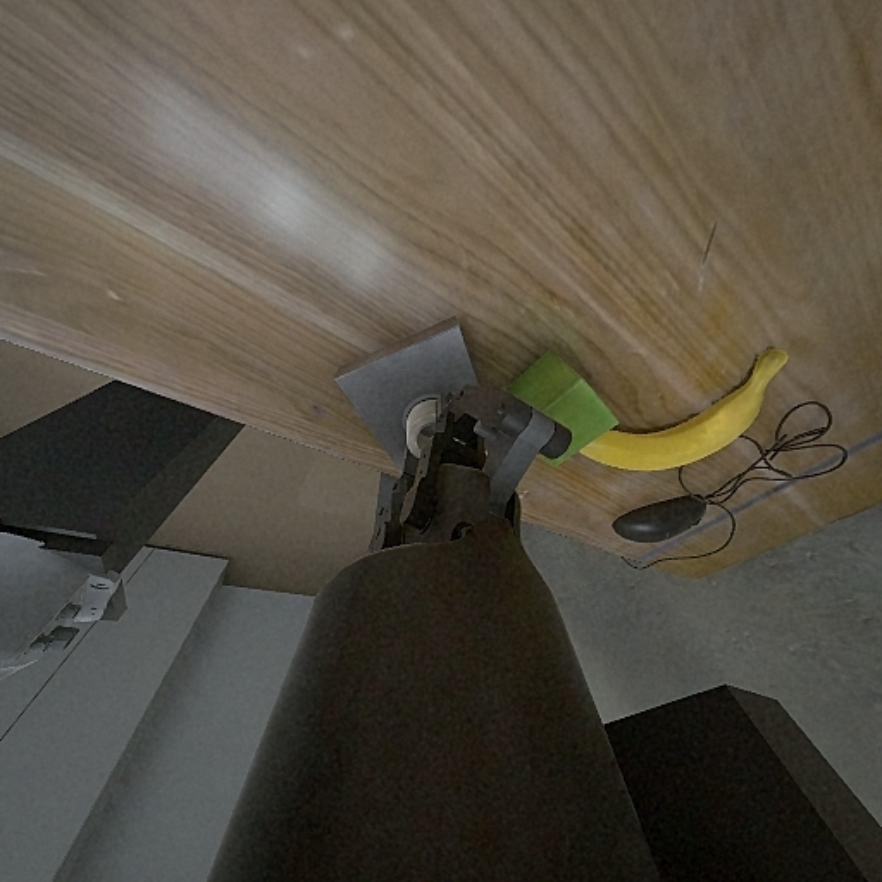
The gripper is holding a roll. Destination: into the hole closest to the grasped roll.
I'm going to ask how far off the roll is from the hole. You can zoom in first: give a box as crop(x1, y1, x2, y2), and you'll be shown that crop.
crop(340, 330, 520, 510)
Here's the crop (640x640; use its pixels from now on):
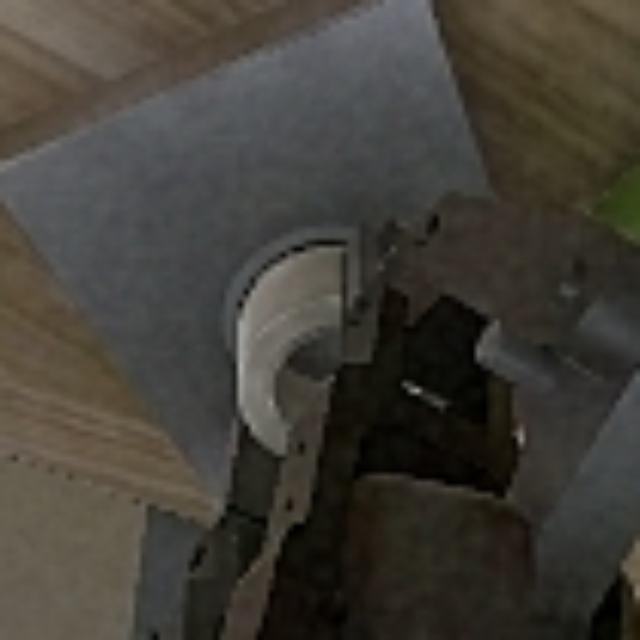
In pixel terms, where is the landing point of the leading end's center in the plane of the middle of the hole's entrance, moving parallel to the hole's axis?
[331, 315]
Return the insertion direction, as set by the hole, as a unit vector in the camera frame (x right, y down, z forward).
[-0.09, -0.63, 0.77]
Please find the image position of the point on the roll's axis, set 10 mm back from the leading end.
[336, 355]
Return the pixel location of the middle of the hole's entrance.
[332, 322]
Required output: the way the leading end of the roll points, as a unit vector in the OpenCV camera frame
[-0.09, -0.56, 0.82]
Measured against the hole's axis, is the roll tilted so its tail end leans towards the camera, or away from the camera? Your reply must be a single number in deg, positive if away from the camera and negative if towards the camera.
-4.7
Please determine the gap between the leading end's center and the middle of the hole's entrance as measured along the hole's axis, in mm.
5.6
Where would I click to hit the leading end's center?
[332, 330]
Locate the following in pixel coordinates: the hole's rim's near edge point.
[322, 240]
